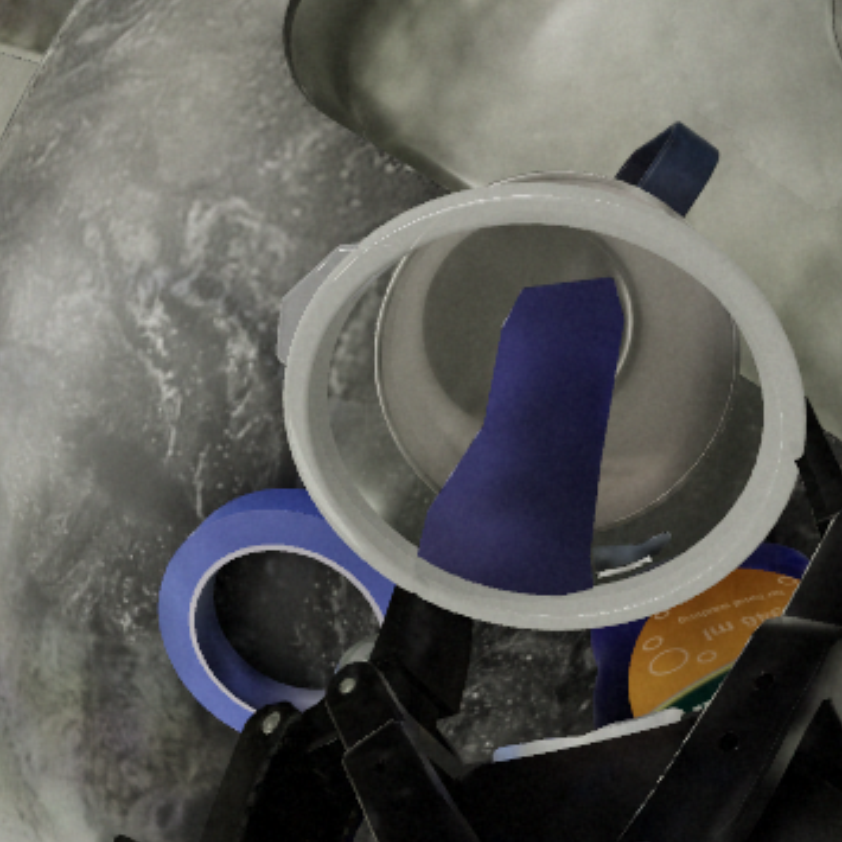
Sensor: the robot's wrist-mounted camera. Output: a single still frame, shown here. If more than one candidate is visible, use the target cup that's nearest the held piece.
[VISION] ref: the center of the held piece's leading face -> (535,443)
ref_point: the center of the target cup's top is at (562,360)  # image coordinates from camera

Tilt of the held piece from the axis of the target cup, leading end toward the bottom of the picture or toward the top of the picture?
Up
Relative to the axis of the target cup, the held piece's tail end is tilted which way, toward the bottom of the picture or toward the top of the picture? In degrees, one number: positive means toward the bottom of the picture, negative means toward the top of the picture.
+21
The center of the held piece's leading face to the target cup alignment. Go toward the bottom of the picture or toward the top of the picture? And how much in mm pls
10 mm up
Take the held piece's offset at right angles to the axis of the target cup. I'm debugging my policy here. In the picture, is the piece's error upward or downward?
Downward
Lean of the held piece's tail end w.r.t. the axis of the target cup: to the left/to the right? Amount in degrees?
10° left
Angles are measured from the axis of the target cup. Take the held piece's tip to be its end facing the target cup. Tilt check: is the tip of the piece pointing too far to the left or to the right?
right
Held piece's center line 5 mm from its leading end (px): (532,459)
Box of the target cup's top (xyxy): [372, 169, 742, 539]
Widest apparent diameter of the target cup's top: 373 px
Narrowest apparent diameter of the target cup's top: 364 px
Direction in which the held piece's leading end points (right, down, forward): [0.05, -0.46, 0.89]
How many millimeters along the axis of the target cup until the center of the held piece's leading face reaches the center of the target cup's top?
Hard to tell when looking along the axis: about 33 to 51 mm. A look from the side would help.
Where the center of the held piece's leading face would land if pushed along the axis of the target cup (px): (522,401)
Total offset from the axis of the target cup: 13 mm
